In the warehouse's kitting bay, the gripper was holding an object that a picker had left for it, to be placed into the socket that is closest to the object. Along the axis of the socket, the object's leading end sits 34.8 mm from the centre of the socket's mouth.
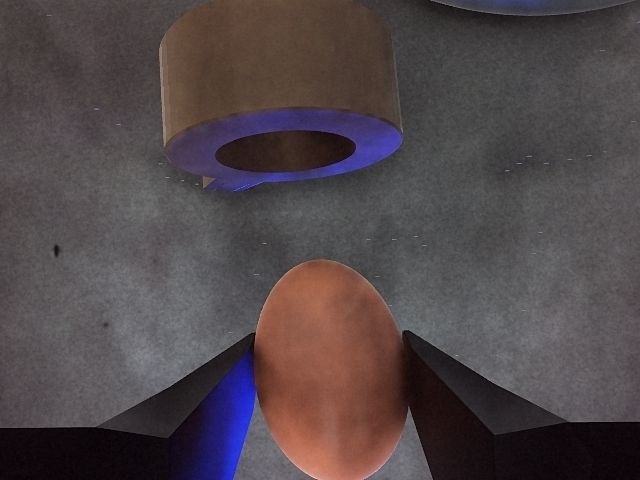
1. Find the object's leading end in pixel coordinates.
(312, 262)

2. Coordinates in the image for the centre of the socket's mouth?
(286, 154)

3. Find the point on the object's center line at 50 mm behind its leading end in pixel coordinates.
(342, 436)

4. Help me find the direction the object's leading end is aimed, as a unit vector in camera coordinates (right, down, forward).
[-0.17, -0.92, 0.35]

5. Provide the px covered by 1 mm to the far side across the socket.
0.9

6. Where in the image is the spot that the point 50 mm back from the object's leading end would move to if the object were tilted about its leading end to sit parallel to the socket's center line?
(326, 429)

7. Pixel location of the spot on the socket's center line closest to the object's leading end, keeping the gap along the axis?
(294, 264)

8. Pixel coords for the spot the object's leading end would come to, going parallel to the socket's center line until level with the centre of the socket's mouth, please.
(304, 152)

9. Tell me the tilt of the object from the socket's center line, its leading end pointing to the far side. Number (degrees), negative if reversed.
15.1

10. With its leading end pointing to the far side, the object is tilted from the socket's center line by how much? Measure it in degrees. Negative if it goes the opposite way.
15.1

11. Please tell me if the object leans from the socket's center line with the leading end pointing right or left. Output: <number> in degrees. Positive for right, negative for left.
-4.5

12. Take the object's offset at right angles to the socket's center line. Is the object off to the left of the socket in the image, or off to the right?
It's off to the right.

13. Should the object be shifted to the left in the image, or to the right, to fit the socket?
It should be shifted to the left.

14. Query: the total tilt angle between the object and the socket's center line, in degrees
15.7°
